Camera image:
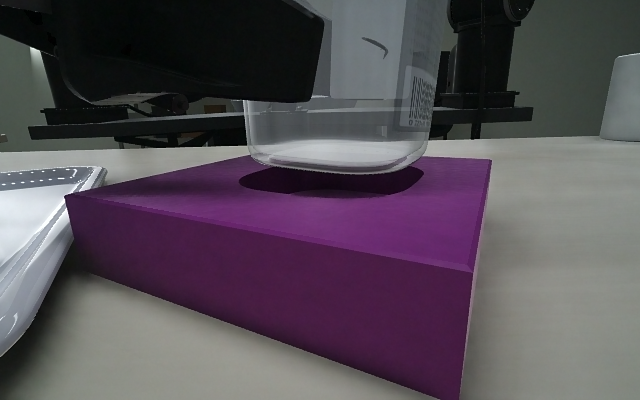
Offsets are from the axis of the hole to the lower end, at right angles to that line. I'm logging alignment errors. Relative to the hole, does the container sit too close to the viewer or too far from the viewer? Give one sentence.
It sits too far from the viewer.

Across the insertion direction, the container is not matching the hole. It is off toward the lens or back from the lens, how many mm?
Back from the lens, 3.6 mm.

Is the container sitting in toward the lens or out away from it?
out

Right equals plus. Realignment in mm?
-2.3 mm

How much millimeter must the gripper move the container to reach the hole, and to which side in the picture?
2.3 mm to the left

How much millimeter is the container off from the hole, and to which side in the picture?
2.3 mm to the right

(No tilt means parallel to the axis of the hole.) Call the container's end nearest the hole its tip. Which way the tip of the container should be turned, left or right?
It should be turned to the right.

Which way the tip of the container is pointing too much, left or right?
It points too much to the left.
